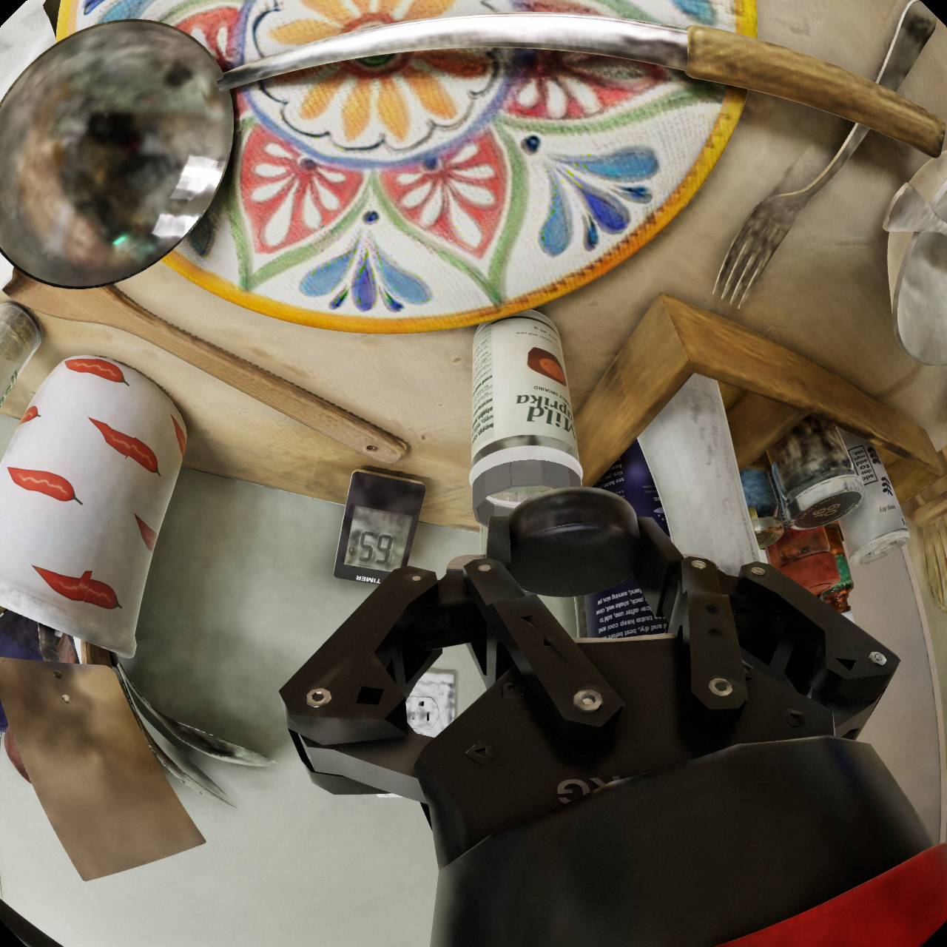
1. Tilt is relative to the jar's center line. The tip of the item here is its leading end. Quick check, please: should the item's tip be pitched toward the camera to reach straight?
Yes
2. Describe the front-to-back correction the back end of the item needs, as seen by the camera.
Leaning away from the camera
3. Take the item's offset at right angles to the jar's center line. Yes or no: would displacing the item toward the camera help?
No
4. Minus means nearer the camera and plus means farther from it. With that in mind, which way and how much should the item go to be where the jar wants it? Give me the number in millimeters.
+6.1 mm
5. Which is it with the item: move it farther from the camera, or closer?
Move it farther from the camera, 6.1 mm.
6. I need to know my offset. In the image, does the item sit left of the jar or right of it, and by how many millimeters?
Right of it, 15.9 mm
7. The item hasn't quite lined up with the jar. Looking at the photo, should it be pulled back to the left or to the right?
It should be pulled back to the left.
